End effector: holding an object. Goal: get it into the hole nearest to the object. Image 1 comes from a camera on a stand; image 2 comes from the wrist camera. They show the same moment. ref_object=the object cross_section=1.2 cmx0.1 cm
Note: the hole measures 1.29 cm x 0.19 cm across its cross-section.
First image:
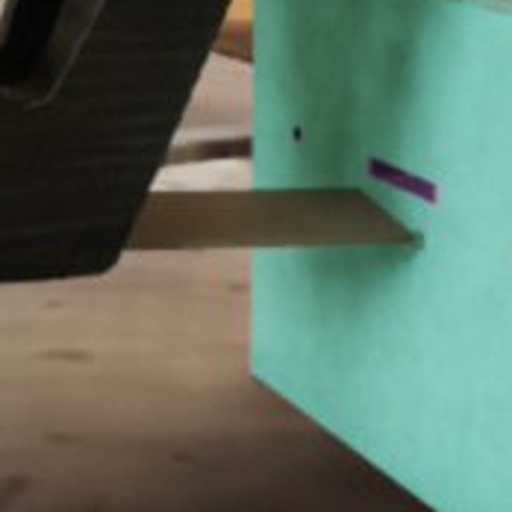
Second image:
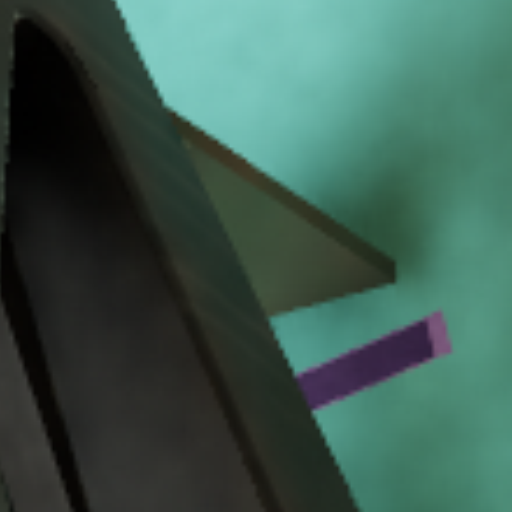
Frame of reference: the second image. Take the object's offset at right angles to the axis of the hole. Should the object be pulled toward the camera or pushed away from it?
pulled
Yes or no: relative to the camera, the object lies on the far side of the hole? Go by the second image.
Yes
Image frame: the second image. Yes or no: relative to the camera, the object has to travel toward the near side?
Yes
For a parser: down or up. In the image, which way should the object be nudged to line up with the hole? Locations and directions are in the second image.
down
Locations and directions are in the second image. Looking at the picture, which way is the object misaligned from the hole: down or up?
Up
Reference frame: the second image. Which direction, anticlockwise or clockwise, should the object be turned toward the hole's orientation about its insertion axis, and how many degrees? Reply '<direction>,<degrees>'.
anticlockwise,10
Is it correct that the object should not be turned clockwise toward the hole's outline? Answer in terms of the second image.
Yes
